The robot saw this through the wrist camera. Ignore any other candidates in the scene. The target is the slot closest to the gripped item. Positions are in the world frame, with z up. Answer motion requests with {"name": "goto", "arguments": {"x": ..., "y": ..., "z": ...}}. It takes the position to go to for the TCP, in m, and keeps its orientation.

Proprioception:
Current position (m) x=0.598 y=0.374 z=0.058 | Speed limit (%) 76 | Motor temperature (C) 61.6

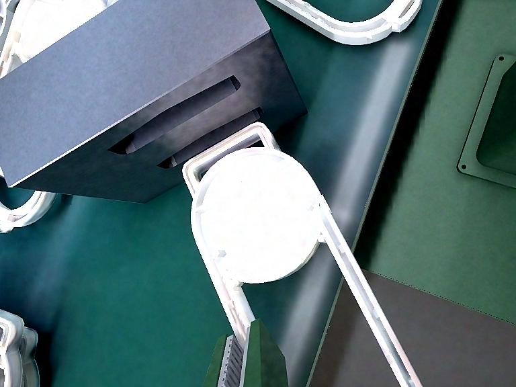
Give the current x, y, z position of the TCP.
x=0.598 y=0.374 z=0.058
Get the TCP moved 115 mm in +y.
{"name": "goto", "arguments": {"x": 0.598, "y": 0.489, "z": 0.058}}
